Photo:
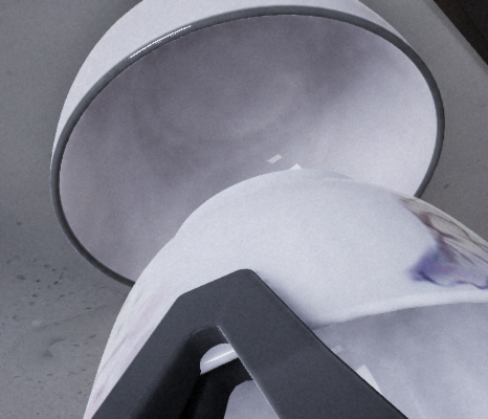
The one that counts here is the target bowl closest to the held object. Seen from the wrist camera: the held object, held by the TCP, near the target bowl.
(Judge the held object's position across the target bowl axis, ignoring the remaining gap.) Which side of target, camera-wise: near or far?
Far.
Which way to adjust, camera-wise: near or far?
Near.
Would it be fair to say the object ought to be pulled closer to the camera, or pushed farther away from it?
pulled
